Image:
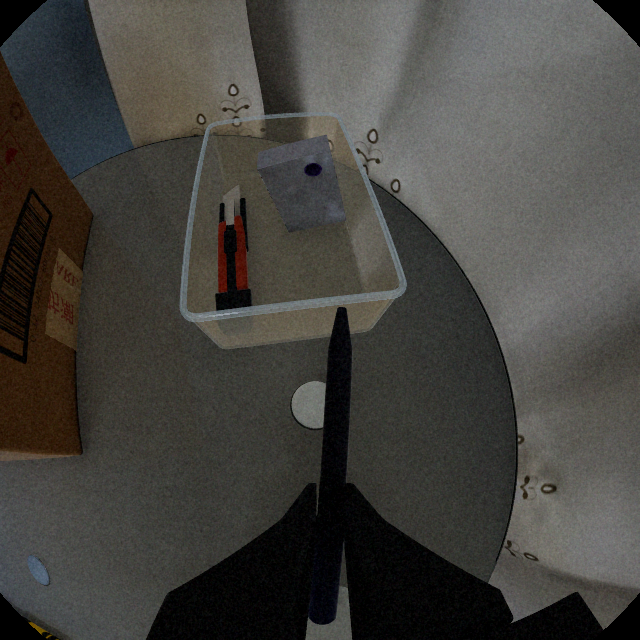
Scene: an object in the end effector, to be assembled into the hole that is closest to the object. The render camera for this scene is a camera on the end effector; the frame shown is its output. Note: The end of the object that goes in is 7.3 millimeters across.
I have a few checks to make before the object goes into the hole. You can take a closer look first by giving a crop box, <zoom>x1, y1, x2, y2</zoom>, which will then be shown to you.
<zoom>160, 90, 490, 420</zoom>
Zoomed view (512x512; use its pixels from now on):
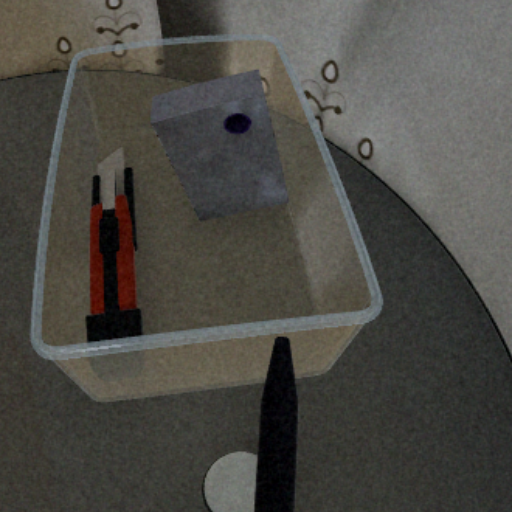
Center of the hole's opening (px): (237, 123)
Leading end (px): (282, 336)
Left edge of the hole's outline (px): (225, 125)
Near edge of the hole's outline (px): (236, 115)
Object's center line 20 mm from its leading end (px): (279, 407)
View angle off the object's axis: 66°
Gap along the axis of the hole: 88.6 mm
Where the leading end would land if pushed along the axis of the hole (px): (250, 127)
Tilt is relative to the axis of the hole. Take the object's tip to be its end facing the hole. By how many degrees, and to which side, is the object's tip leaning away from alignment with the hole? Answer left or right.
9 degrees, right
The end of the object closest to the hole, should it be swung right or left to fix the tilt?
It should be swung left.
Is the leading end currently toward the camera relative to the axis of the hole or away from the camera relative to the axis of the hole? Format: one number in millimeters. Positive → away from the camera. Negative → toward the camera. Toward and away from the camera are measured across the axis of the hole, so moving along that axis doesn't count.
+2.5
